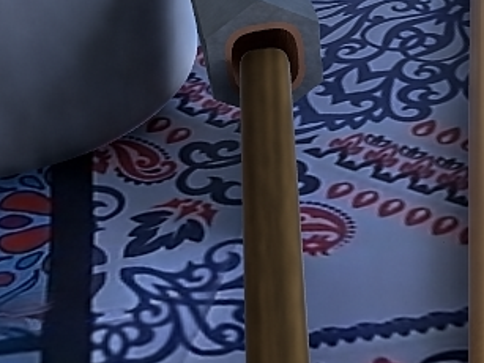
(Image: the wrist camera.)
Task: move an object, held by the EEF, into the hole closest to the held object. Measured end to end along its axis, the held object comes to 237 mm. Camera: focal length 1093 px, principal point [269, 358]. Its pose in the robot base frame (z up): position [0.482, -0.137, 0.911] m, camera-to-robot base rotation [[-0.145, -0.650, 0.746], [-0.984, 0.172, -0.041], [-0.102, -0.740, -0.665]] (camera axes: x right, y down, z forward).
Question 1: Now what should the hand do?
Swing the object's rear end 9° right and 6° towards the camera, pivoting on its leading end. Then push it straight in.
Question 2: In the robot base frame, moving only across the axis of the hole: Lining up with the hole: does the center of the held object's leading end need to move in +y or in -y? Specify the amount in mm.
0.2 mm -y
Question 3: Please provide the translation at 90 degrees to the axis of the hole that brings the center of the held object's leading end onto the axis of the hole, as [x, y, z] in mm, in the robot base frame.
[0.0, -0.2, 0.5]
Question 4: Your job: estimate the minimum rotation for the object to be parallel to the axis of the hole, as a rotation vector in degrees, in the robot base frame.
[0, 7, 7]
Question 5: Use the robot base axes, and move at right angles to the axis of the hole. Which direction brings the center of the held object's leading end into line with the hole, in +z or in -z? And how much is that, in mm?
0.5 mm +z
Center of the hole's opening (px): [265, 61]
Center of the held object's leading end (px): [264, 66]
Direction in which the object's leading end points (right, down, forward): [-0.03, -0.75, 0.66]
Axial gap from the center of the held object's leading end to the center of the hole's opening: 0.6 mm
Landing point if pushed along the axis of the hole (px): [264, 65]
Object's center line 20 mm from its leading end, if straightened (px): [286, 136]
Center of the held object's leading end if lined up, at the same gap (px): [265, 63]
